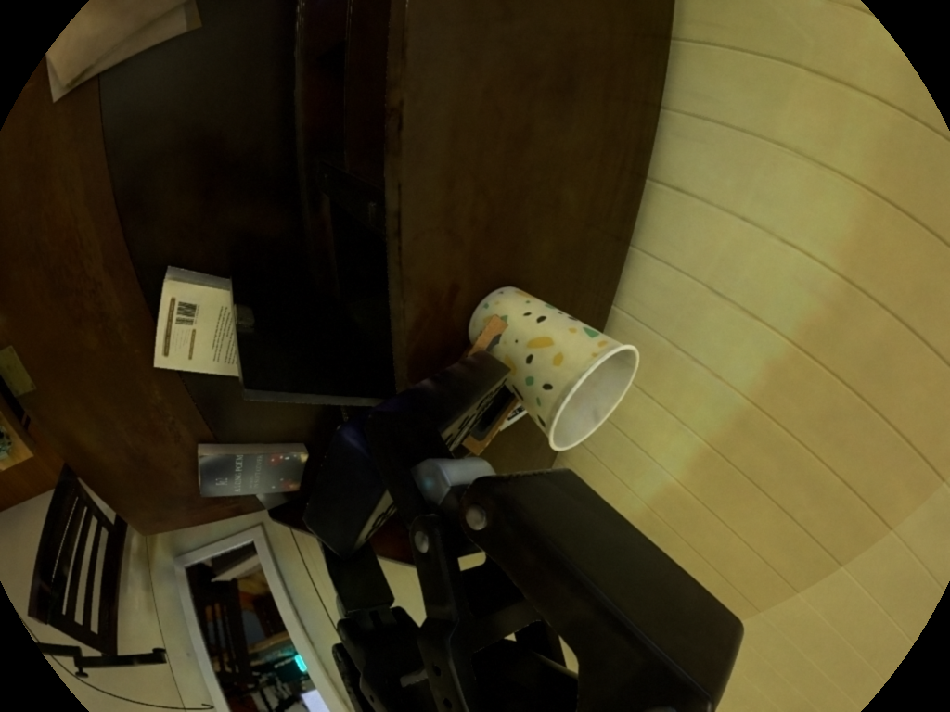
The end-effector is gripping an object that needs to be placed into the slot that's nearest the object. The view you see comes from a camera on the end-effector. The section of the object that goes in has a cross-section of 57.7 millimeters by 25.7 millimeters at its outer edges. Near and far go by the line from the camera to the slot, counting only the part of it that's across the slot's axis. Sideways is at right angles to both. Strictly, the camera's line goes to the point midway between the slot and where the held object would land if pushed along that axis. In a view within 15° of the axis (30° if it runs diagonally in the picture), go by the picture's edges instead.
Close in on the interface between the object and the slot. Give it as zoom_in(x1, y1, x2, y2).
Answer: zoom_in(320, 280, 650, 610)
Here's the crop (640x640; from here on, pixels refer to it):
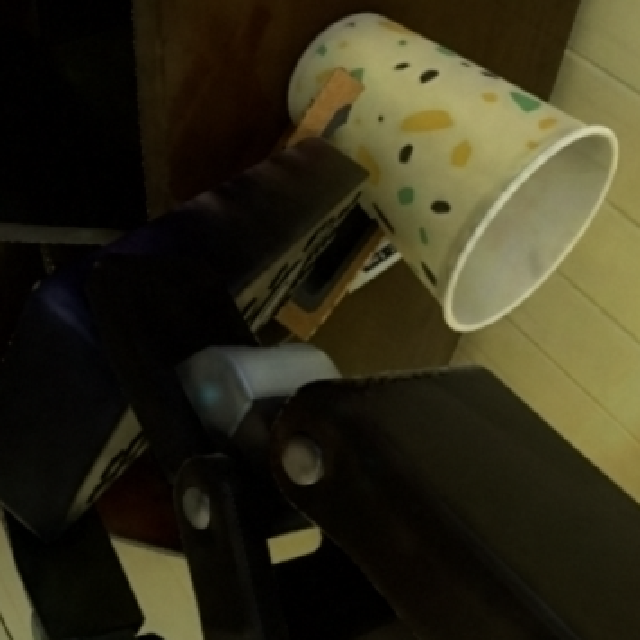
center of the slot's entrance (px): [328, 210]
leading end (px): [303, 217]
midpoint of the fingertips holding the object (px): [76, 373]
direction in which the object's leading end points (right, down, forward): [0.33, -0.19, 0.92]
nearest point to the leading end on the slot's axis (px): [312, 220]
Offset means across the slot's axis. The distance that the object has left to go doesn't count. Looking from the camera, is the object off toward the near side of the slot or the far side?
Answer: Far side
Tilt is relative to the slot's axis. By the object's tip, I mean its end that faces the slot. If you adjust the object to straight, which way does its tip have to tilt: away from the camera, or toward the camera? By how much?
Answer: Away from the camera, 5 degrees
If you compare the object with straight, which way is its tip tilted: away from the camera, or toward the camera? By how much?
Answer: Toward the camera, 5 degrees
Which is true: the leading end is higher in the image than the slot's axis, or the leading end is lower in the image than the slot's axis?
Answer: higher
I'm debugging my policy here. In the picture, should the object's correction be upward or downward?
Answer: Downward
